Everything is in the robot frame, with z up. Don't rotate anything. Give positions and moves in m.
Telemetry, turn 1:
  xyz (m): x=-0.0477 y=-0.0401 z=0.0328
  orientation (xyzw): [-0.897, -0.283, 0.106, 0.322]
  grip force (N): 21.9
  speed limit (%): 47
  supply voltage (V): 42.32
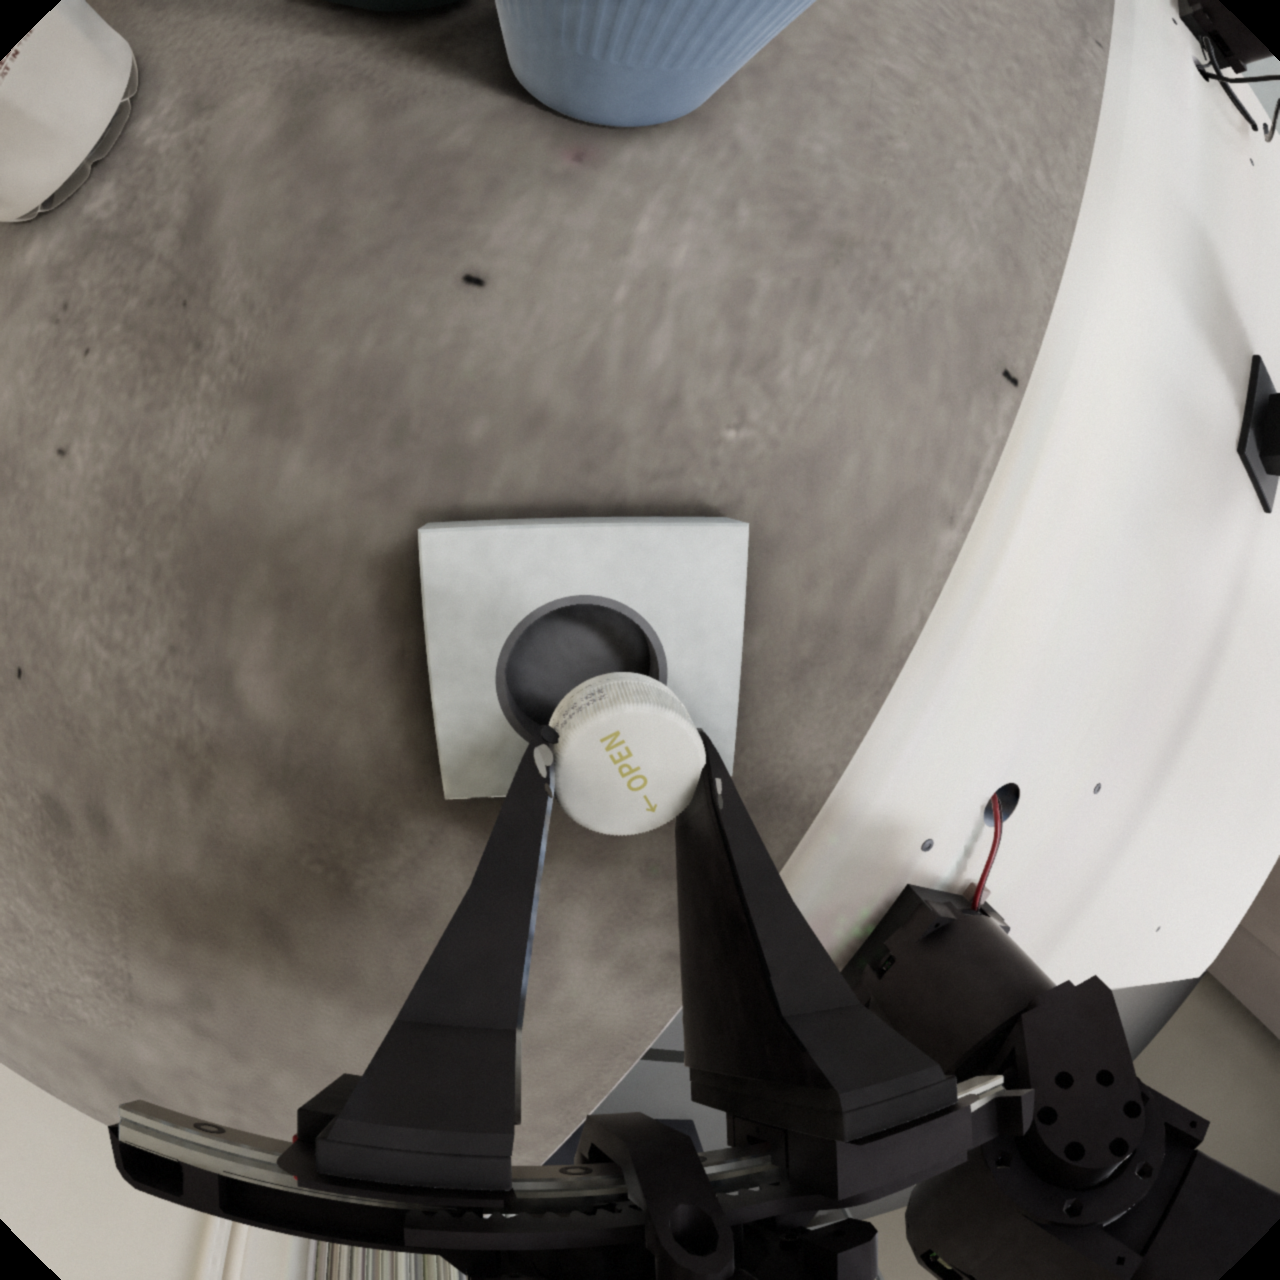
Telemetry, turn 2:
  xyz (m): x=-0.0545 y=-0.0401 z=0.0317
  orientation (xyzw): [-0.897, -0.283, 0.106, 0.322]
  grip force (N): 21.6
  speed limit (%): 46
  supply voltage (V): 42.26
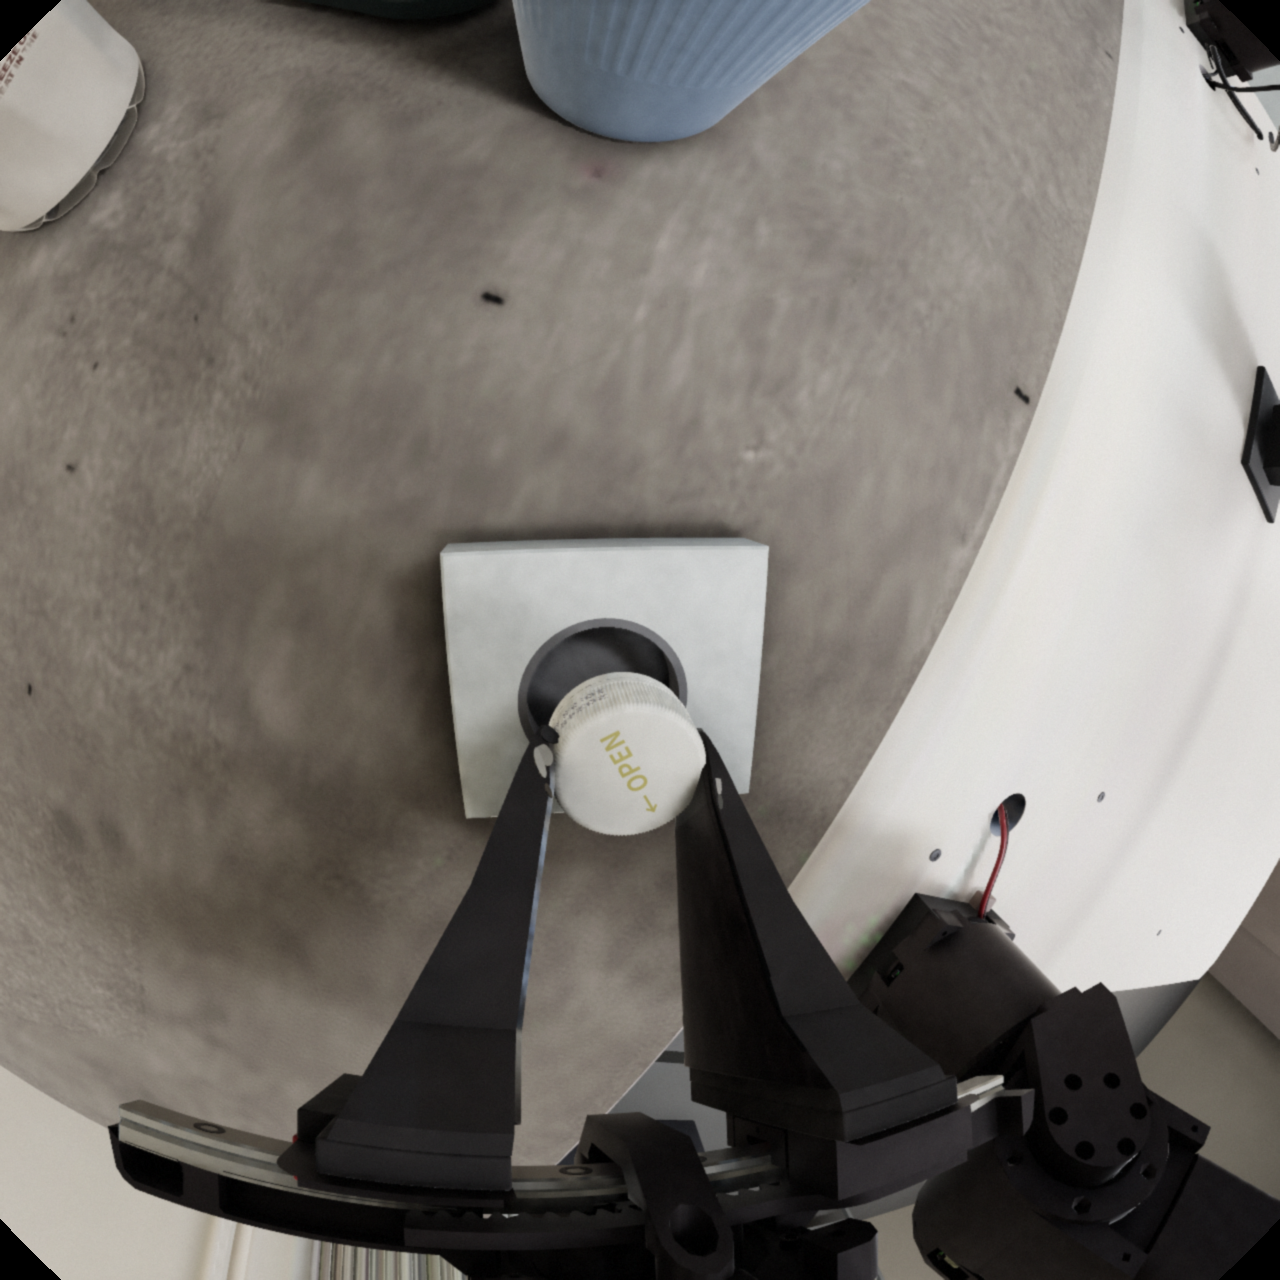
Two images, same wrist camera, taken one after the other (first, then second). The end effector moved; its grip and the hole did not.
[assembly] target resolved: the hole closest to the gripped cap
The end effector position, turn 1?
x=-0.0477 y=-0.0401 z=0.0328
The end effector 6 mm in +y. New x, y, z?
x=-0.0545 y=-0.0341 z=0.0317
